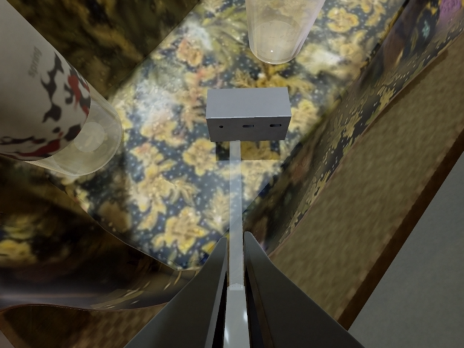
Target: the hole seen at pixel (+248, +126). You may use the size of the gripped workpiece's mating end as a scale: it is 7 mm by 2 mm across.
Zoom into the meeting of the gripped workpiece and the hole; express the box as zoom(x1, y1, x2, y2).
zoom(180, 110, 280, 210)
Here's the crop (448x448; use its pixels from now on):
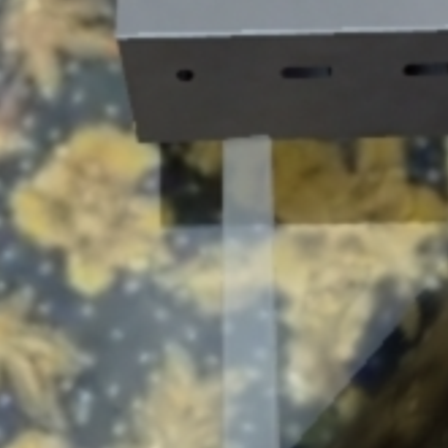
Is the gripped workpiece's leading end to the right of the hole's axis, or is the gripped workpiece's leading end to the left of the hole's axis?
left
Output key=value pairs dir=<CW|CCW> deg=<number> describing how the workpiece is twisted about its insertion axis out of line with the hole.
dir=CCW deg=9
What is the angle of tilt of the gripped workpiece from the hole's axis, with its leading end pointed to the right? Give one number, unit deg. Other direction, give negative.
0
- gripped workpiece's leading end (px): (246, 139)
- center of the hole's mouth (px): (306, 72)
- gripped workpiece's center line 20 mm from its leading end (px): (248, 261)
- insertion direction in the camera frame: [0.00, -0.89, 0.46]
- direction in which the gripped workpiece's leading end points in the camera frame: [-0.01, -0.89, 0.45]
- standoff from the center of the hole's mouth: 11.9 mm
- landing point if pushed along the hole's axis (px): (246, 73)
